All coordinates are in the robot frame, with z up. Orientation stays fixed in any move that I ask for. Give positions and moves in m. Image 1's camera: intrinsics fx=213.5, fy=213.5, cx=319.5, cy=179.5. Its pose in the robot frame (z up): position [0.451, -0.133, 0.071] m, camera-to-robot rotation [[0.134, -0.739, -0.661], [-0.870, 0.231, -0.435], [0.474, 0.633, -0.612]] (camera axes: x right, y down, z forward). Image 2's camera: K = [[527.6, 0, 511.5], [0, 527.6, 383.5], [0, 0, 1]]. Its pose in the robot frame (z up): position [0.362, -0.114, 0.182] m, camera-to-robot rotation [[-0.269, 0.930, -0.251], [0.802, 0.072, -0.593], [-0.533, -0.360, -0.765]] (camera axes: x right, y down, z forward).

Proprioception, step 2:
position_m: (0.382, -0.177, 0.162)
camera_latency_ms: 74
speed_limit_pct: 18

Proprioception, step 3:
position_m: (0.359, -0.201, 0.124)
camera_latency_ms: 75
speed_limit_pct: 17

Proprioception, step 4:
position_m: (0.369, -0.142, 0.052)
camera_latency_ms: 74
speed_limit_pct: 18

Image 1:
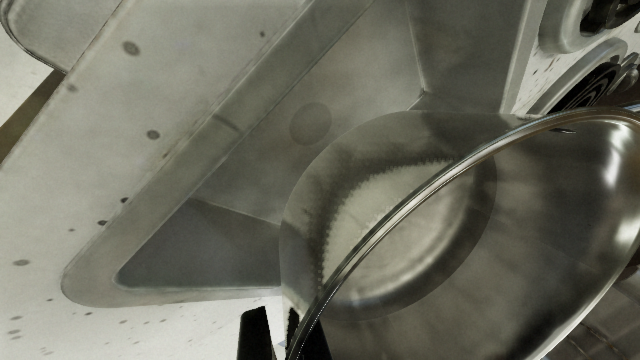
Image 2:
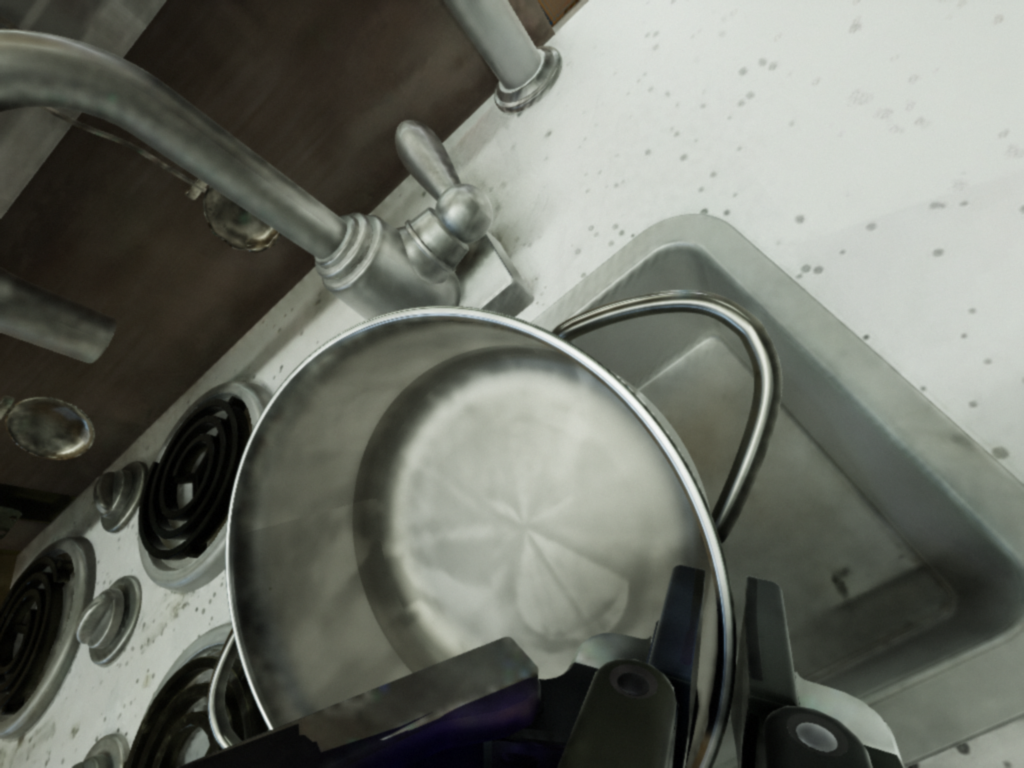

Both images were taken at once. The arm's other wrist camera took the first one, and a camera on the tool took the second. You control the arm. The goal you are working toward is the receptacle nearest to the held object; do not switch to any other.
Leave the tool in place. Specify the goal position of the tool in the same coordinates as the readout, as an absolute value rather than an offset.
(0.369, -0.142, 0.052)
